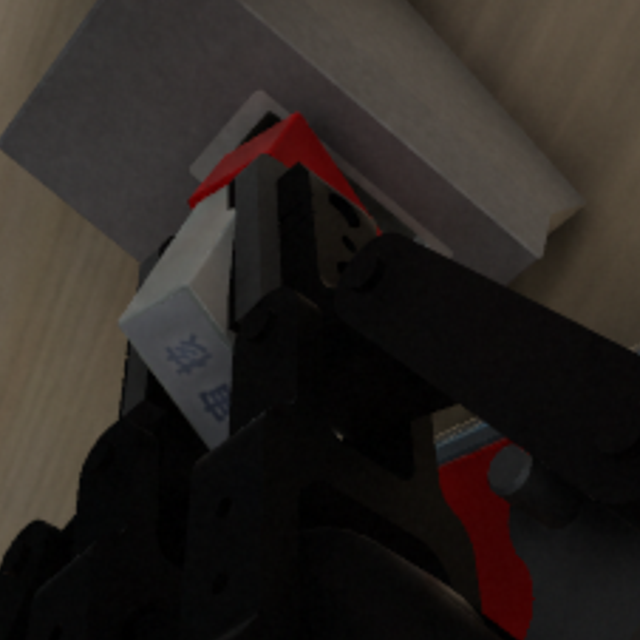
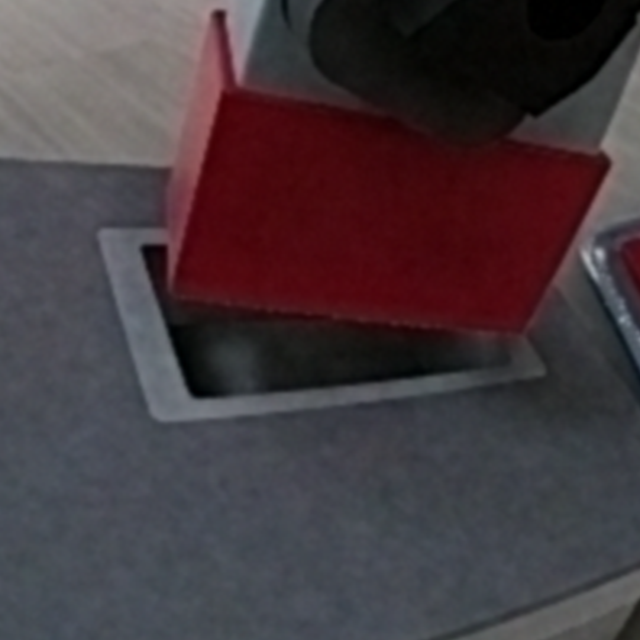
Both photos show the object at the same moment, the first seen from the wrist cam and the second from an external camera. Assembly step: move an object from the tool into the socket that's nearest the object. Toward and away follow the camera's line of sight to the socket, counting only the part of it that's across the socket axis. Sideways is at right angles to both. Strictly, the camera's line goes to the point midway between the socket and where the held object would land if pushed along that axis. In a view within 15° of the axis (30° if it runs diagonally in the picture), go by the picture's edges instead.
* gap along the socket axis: 5 mm
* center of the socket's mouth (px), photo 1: (319, 211)

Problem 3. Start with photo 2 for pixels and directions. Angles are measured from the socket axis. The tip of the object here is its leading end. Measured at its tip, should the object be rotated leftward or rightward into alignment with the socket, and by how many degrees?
Leftward, 7°
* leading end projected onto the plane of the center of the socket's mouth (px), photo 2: (326, 296)
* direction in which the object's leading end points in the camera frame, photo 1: [0.22, -0.37, 0.90]
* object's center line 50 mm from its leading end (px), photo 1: (247, 346)
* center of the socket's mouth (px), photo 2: (335, 309)
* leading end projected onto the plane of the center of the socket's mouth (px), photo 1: (323, 204)
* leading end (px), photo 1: (316, 217)
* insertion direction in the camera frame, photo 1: [0.27, -0.48, 0.84]
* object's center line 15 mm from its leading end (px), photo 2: (389, 144)

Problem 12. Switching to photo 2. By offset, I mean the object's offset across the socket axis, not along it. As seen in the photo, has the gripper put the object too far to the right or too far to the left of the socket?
It has put it too far to the left.

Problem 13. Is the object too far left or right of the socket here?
left
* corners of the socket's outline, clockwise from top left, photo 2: (137, 243), (438, 241), (515, 364), (190, 400)
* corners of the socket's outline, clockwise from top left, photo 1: (269, 109), (431, 246), (365, 306), (209, 177)

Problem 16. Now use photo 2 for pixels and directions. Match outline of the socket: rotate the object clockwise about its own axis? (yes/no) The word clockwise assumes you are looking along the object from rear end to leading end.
no

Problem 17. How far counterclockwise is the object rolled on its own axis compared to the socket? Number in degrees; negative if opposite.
-16

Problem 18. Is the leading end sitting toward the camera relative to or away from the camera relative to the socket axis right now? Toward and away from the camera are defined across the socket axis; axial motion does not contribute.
away

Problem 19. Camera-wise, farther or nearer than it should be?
Farther
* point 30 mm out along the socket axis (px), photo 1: (273, 297)
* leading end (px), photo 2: (343, 264)

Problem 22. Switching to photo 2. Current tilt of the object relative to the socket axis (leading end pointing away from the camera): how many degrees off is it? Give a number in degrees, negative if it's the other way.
-4
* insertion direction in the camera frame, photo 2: [-0.35, 0.78, 0.51]
